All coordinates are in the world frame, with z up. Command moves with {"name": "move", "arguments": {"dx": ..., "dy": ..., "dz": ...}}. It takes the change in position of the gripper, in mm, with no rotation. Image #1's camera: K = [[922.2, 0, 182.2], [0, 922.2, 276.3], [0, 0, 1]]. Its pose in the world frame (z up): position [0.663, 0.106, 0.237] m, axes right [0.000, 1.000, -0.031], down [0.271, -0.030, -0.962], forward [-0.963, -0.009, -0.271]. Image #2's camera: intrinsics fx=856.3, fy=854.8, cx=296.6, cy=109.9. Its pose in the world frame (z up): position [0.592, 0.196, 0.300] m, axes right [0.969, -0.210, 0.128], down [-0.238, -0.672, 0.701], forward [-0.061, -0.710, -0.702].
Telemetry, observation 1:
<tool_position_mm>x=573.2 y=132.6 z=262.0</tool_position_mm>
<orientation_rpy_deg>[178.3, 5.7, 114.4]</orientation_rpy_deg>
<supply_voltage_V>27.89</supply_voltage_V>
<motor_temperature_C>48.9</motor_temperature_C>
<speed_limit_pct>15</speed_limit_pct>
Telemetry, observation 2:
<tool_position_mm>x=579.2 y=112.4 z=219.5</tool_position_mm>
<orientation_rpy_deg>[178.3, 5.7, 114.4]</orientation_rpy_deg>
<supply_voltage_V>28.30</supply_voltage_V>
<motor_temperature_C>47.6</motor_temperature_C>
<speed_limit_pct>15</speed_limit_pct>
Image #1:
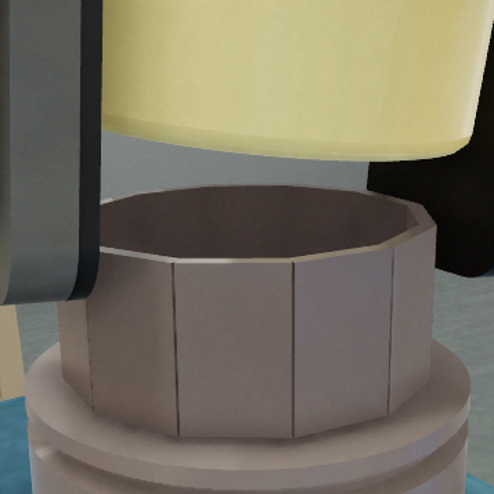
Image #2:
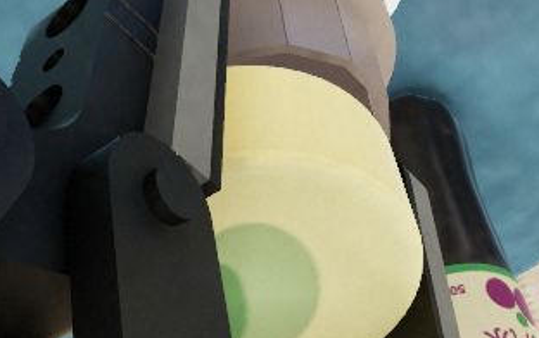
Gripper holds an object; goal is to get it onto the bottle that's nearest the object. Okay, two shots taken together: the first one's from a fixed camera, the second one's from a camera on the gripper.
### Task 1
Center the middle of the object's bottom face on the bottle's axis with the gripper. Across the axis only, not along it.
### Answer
{"name": "move", "arguments": {"dx": 4.4, "dy": -0.9, "dz": 0.0}}

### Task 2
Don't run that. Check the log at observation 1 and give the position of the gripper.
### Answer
x=573.2 y=132.6 z=262.0

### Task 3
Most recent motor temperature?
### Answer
47.6 C
